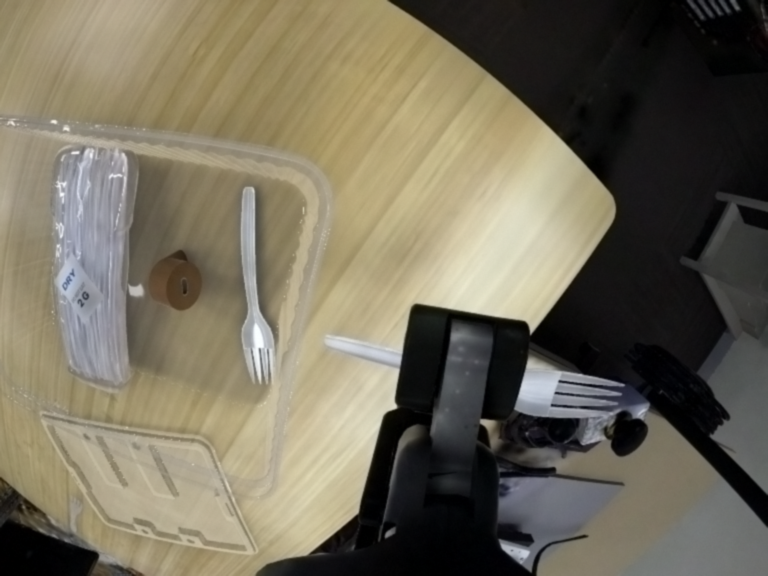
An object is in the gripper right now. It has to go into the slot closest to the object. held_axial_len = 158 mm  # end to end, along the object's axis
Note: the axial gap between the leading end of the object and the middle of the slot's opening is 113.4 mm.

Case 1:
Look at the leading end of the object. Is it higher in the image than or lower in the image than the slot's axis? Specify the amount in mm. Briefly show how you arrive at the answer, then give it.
Leading end at (324, 340), slot at (184, 286)
Gap along the axis ≈ 113.4 mm
Pushed straight in, it lands at (185, 299)
Its miss has a component of 12.1 px toward the bottom of the picture
Scale that way ≈ 1.43 px/mm
Offset = 12.1 / 1.43 = 8.5 mm
Answer: 8.5 mm lower

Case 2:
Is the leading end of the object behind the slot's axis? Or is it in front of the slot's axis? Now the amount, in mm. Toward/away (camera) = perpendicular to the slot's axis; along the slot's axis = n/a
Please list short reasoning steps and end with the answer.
Leading end at (324, 340), slot at (184, 286)
Gap along the axis ≈ 113.4 mm
Pushed straight in, it lands at (185, 299)
Its miss has a component of 4.5 px away from the viewer
Scale that way ≈ 1.02 px/mm
Offset = 4.5 / 1.02 = 4.4 mm
Answer: 4.4 mm behind
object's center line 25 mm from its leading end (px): (367, 350)
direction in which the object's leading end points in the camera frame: [-0.94, -0.16, 0.29]
